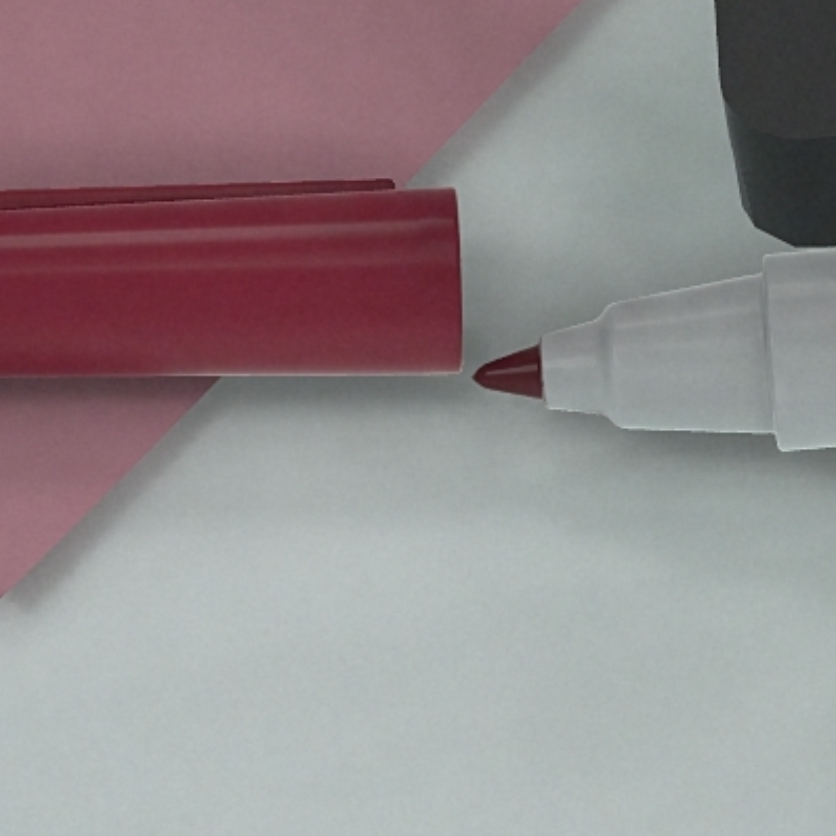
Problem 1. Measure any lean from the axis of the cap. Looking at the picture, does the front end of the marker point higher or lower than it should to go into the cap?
lower
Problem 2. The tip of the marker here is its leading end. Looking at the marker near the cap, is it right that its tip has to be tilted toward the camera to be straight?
Yes
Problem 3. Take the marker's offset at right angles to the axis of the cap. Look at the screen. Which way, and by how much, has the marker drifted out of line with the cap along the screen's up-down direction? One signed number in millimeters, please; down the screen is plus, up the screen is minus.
+8.2 mm
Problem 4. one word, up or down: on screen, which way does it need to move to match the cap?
up
